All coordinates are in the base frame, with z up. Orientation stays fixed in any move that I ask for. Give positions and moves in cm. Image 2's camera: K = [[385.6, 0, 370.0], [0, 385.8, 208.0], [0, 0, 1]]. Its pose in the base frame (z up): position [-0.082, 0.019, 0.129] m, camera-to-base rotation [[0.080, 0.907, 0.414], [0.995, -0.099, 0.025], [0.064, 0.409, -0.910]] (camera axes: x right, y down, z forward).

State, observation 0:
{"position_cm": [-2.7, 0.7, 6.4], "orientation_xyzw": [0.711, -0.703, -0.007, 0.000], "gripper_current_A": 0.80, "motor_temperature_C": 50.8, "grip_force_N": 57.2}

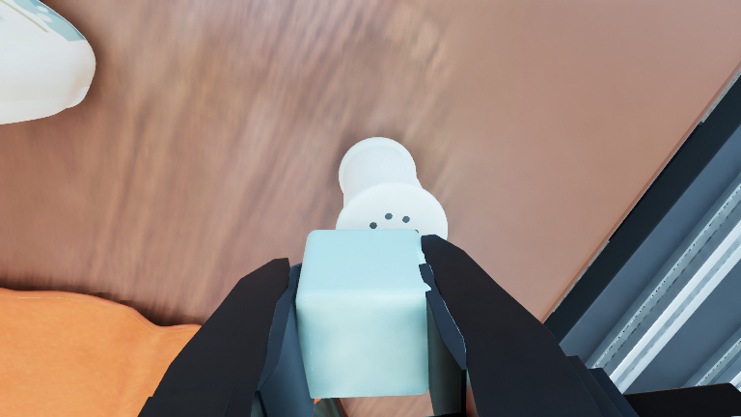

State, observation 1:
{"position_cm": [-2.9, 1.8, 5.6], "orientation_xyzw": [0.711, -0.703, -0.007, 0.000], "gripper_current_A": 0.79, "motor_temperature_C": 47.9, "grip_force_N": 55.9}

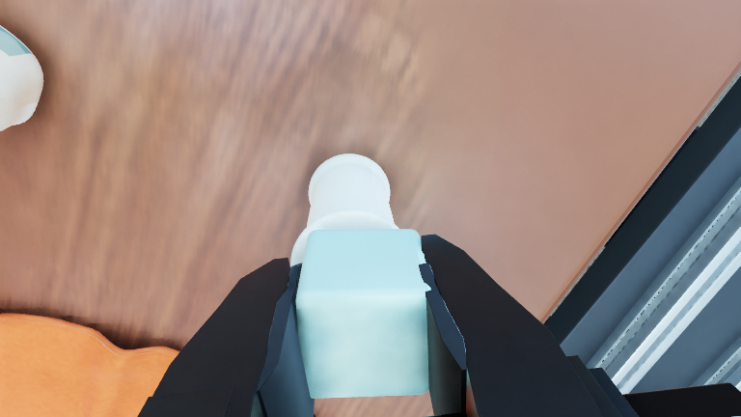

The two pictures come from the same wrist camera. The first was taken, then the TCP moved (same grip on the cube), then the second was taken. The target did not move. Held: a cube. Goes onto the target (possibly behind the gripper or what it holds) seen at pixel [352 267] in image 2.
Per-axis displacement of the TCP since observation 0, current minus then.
[-0.2, 1.1, -0.8]
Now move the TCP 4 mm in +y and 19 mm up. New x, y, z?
[-2.9, 2.2, 7.5]
